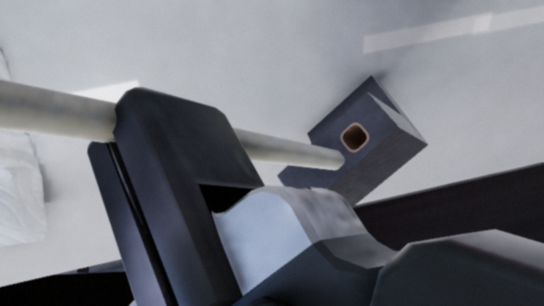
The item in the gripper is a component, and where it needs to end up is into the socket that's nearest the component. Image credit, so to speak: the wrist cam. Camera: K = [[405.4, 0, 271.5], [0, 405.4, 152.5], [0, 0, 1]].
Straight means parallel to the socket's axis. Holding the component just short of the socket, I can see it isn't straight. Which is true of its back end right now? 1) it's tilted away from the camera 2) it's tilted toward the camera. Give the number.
1

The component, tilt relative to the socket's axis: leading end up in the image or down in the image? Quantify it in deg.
1 degree up

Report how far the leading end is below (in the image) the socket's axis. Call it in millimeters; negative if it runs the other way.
9.0
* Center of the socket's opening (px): [354, 137]
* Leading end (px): [336, 160]
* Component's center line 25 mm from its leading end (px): [296, 153]
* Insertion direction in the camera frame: [0.52, 0.10, 0.85]
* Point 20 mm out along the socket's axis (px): [331, 128]
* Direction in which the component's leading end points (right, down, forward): [0.57, 0.09, 0.81]
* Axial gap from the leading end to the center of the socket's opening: 9.6 mm
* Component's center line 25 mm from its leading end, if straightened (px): [301, 153]
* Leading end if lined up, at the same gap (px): [344, 133]
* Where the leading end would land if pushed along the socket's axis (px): [347, 162]
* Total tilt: 3 degrees
